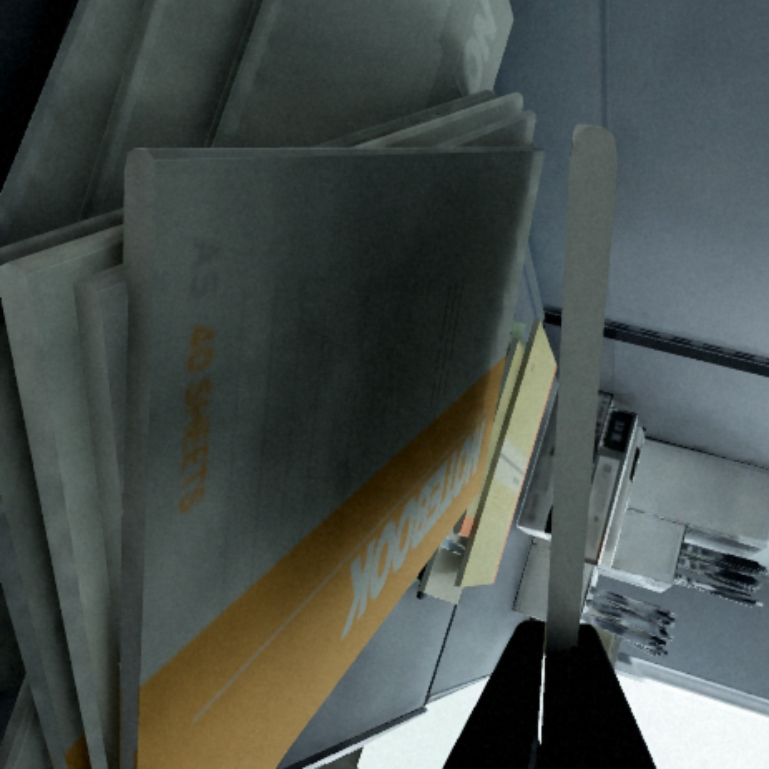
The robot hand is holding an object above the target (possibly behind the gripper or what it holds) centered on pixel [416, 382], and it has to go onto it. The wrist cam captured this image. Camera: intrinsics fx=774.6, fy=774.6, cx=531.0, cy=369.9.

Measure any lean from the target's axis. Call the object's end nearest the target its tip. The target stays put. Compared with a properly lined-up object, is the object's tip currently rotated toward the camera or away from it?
The tip is rotated 7.4° toward the camera.

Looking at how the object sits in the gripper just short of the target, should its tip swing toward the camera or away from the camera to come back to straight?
Its tip should swing 7.4° away from the camera.

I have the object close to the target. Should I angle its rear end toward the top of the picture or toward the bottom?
Bottom

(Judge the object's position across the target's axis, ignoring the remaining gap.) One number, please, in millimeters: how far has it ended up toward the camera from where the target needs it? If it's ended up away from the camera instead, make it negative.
+5.7 mm
